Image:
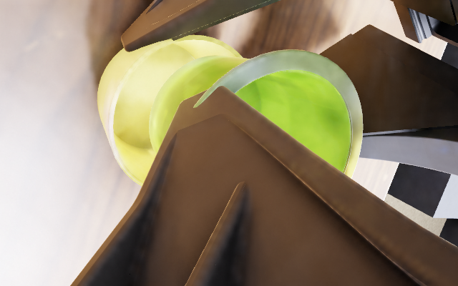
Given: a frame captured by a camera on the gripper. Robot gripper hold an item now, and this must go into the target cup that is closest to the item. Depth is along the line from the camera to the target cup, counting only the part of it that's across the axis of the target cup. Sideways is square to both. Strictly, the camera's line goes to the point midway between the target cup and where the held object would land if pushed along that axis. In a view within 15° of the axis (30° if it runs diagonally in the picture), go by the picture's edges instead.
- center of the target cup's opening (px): (190, 119)
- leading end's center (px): (209, 118)
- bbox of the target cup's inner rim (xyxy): [114, 40, 254, 190]
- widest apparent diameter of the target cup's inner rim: 157 px
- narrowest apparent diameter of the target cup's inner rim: 132 px
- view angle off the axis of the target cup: 33°
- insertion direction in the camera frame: [-0.52, -0.34, 0.78]
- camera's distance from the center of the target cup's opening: 14.3 cm
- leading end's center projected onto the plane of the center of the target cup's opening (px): (198, 111)
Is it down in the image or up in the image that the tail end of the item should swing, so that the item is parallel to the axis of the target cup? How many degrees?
up, 2°
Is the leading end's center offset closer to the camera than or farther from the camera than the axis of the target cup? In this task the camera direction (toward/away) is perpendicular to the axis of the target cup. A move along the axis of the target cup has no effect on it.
farther
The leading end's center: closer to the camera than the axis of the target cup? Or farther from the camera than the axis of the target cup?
farther
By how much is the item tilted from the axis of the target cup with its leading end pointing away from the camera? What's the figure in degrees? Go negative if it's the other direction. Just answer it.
0
